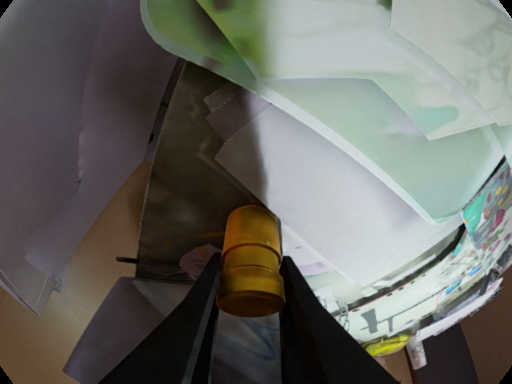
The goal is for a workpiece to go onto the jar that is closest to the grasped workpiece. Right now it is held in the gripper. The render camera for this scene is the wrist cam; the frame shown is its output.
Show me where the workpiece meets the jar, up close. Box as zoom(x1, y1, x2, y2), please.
zoom(200, 230, 310, 340)
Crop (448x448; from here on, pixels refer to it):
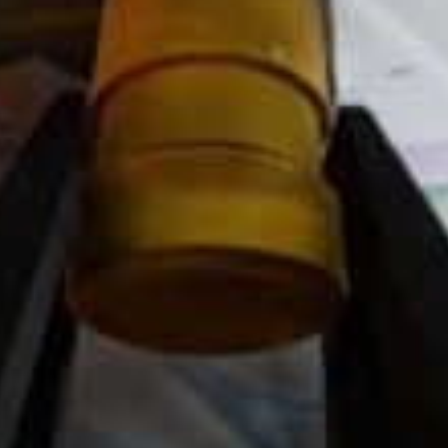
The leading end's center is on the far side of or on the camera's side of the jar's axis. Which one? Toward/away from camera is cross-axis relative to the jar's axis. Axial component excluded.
Far side
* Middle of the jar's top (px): (208, 205)
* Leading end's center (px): (207, 219)
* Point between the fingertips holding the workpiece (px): (210, 130)
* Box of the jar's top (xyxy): [93, 141, 323, 256]
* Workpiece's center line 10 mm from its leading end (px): (205, 301)
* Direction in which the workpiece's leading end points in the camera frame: [0.00, -0.58, 0.82]
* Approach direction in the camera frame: [0.00, -0.58, 0.81]
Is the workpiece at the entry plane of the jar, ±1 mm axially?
Yes
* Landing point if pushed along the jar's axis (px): (207, 215)
